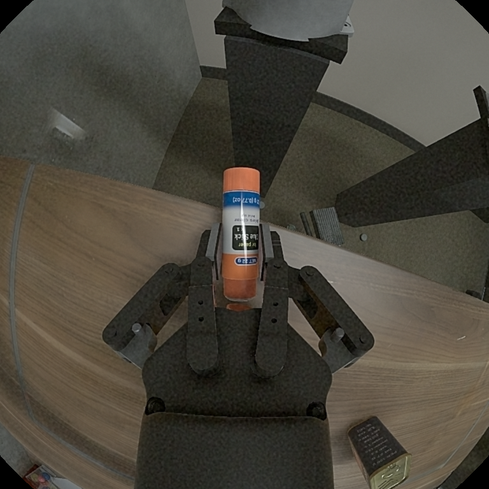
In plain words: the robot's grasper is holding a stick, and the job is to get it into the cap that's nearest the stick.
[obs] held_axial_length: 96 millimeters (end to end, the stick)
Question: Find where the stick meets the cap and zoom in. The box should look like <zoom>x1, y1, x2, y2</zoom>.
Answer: <zoom>130, 140, 340, 350</zoom>
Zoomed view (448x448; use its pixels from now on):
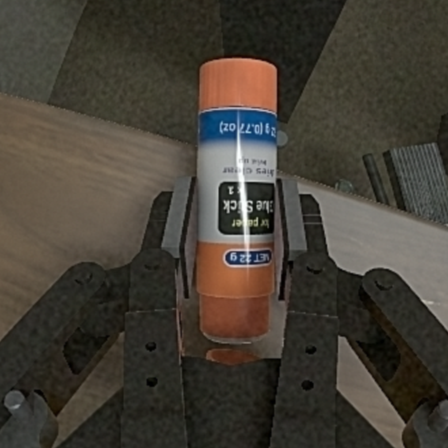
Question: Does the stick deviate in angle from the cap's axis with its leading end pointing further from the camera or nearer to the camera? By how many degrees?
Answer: 4 degrees further
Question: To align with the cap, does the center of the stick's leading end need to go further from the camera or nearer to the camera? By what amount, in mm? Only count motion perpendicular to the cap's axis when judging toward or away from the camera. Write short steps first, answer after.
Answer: Leading end at [234, 335], cap at [240, 359]
Gap along the axis ≈ 13.5 mm
Pushed straight in, it lands at [226, 369]
Its miss has a component of 12.6 px nearer to the camera
Scale that way ≈ 0.74 px/mm
Offset = 12.6 / 0.74 = 17.0 mm
=> 17.0 mm further
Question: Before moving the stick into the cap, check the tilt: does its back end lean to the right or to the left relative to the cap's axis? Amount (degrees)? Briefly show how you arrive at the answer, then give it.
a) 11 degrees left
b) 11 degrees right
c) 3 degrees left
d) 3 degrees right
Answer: Leading end at [234, 335]
50 mm back along its center line: [236, 195]
If it were straight, that would be at [264, 199]
The difference has a component of 27.9 px to the left
At about 2.84 px/mm, that's 27.9 / 2.84 = 9.8 mm
Its back end leans asin(9.8 / 50) = 11° that way, so its leading end points to the right
=> a
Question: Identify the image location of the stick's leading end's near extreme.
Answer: [232, 344]
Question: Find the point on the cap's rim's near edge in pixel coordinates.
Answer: [238, 368]
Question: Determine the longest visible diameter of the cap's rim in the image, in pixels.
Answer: 62
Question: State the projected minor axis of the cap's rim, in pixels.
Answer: 17
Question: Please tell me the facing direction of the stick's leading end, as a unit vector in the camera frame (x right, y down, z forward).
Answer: [-0.01, 1.00, 0.05]
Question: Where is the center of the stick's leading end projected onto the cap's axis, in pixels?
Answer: [247, 328]
